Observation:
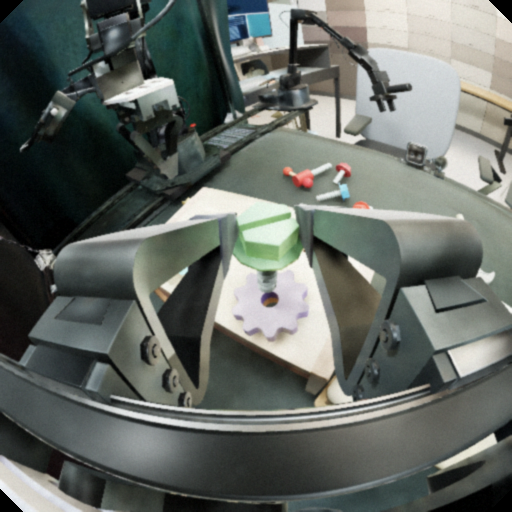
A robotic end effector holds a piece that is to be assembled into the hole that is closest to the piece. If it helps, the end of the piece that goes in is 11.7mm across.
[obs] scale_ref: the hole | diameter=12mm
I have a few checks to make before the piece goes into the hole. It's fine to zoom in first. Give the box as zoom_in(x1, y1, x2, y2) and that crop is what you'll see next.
zoom_in(220, 230, 320, 330)
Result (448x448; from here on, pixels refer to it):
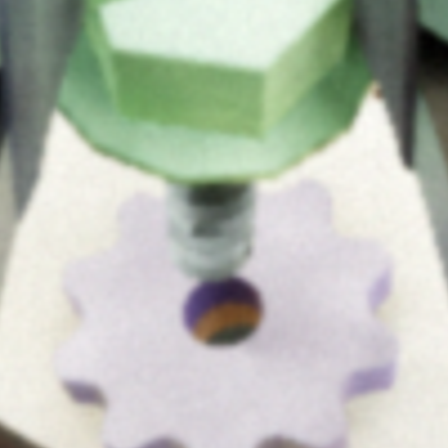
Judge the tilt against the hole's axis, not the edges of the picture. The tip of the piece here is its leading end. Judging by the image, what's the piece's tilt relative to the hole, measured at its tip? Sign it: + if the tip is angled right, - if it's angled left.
-7°
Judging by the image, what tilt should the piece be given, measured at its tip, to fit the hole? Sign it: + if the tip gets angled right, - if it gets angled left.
7°
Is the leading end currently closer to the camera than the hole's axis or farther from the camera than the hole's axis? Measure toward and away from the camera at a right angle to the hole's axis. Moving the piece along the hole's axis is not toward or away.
farther
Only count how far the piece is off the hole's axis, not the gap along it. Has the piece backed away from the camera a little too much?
Yes
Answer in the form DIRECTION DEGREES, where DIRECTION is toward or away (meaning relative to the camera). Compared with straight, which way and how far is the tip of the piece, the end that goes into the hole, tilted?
away 5
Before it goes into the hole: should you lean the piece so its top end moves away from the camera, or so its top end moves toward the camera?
away
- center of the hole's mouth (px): (222, 310)
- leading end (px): (207, 250)
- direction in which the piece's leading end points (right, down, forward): [0.04, 0.58, 0.82]
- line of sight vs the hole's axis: 29°
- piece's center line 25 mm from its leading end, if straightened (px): (177, 143)
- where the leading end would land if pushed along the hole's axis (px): (218, 291)
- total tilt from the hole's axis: 9°
